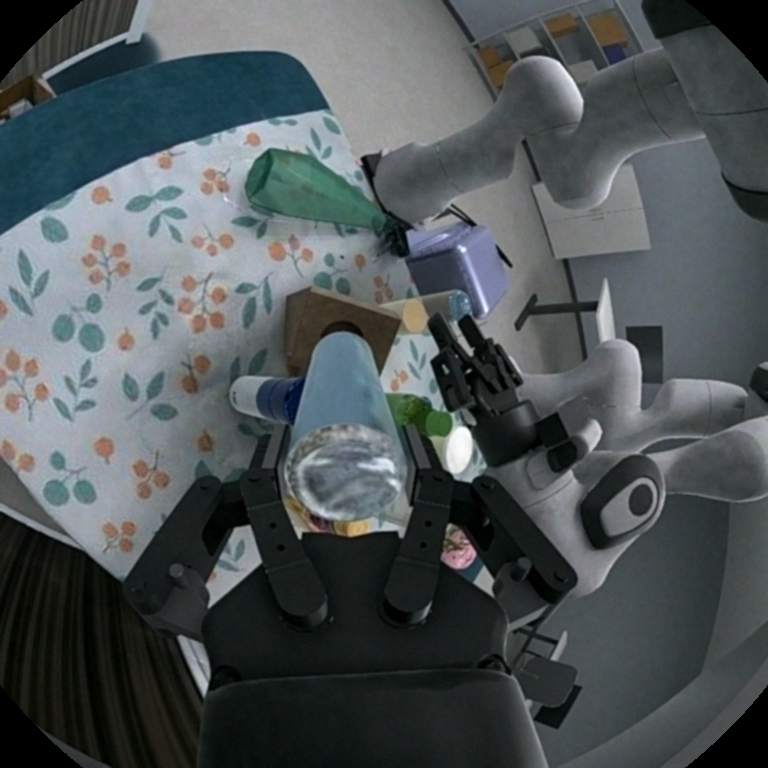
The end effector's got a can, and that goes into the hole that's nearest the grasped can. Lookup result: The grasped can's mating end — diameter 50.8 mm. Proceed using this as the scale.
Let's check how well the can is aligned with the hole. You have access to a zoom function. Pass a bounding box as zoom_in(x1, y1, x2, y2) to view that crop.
zoom_in(150, 280, 500, 630)
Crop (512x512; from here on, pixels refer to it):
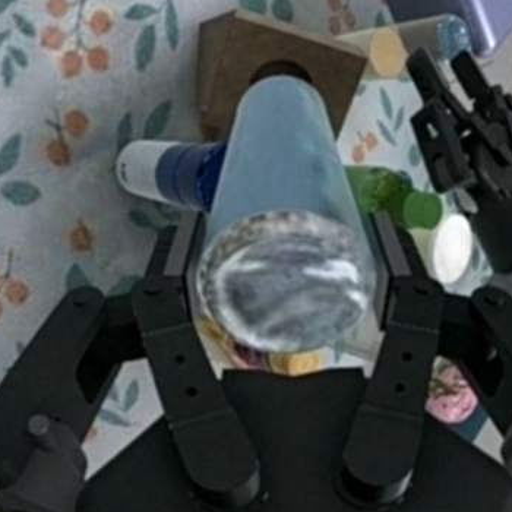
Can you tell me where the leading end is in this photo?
[281, 119]
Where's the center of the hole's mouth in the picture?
[280, 91]
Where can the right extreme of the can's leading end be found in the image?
[326, 117]
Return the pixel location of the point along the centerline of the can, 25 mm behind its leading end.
[281, 136]
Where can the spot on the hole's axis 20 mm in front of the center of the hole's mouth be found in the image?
[280, 99]
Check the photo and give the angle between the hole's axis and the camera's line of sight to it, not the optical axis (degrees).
17.4
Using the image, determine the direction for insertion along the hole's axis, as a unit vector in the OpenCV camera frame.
[-0.13, -0.41, 0.90]
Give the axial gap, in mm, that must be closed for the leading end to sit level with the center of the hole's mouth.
Unclear from this far: about 102 to 143 mm. A closer look would help.
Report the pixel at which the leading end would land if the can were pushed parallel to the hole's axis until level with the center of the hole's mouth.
[279, 66]
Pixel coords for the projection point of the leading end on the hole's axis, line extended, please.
[283, 152]
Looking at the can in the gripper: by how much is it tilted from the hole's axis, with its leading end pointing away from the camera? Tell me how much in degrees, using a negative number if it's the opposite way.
0.0
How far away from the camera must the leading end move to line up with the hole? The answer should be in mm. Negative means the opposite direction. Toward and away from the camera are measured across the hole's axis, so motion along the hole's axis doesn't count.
20.5
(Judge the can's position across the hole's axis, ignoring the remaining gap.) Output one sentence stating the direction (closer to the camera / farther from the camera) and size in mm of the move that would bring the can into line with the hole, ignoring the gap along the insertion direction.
Move it 20.5 mm farther from the camera.
